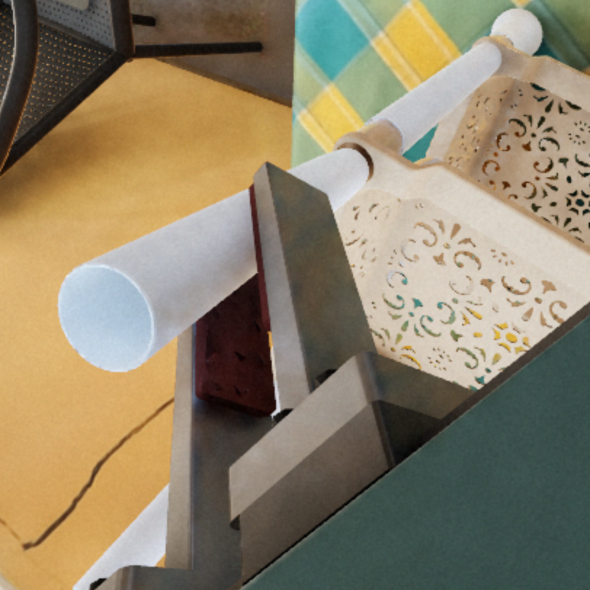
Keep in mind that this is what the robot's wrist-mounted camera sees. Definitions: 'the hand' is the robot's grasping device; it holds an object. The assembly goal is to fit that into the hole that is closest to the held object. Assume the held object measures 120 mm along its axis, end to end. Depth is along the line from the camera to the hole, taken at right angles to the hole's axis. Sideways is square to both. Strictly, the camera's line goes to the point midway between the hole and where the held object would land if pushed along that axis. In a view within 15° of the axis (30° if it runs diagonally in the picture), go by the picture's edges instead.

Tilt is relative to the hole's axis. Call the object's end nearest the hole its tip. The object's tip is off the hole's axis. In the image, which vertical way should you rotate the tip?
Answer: Up

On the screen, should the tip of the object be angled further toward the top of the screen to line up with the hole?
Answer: Yes

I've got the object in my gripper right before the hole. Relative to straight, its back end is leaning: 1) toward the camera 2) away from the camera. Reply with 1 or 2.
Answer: 1
